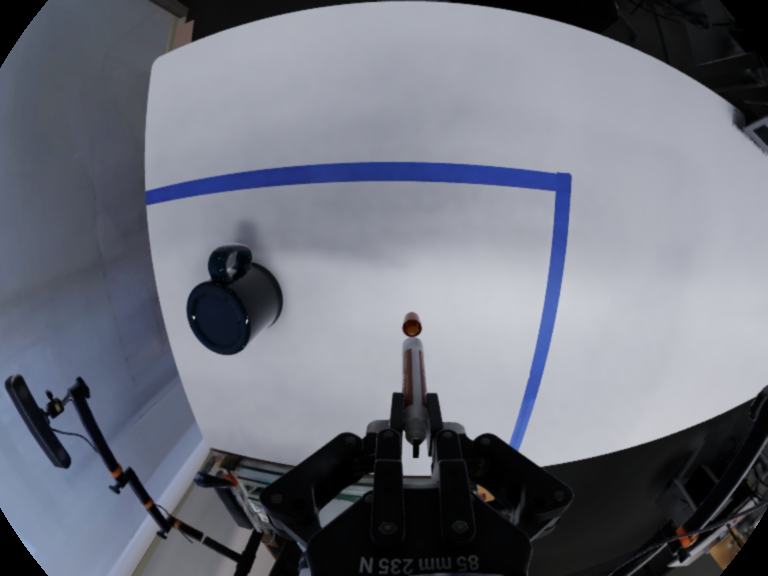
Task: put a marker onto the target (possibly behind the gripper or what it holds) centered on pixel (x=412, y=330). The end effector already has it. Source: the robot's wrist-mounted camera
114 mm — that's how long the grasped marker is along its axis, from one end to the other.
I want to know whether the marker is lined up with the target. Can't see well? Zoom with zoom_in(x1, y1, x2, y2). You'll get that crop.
zoom_in(380, 290, 480, 390)
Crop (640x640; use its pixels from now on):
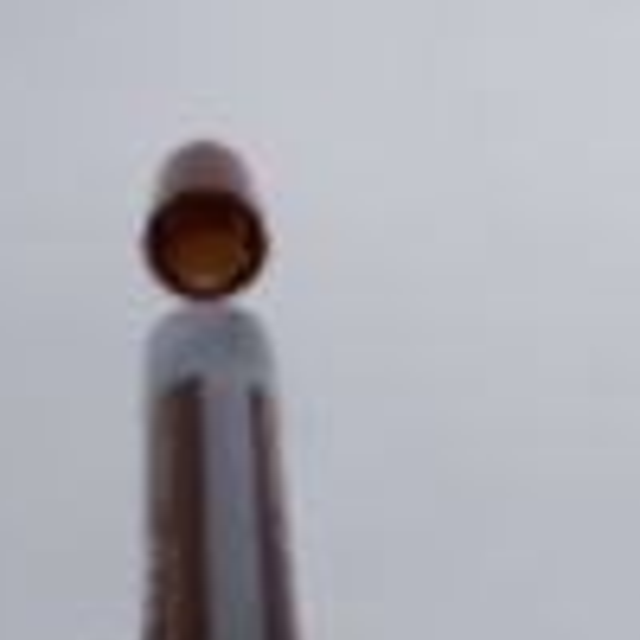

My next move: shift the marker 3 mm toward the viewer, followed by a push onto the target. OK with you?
No. Tilt the marker's back end 4.5 deg toward the viewer, pivoting on its leading end. Then make that move, and push it straight on.

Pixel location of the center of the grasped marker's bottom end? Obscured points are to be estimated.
(209, 357)

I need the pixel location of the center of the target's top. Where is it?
(206, 261)

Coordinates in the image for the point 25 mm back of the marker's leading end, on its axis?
(213, 467)

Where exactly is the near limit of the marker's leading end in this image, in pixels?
(207, 300)

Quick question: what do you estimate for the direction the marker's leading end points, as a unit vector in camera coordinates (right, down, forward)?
[0.06, -0.36, 0.93]

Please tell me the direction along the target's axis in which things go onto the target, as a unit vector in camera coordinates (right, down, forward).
[0.07, -0.29, 0.95]

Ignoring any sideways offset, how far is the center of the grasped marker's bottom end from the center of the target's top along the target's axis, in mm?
23 mm

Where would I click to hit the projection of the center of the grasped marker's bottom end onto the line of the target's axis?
(208, 335)

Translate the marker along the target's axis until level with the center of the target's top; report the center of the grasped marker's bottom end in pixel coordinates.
(206, 282)
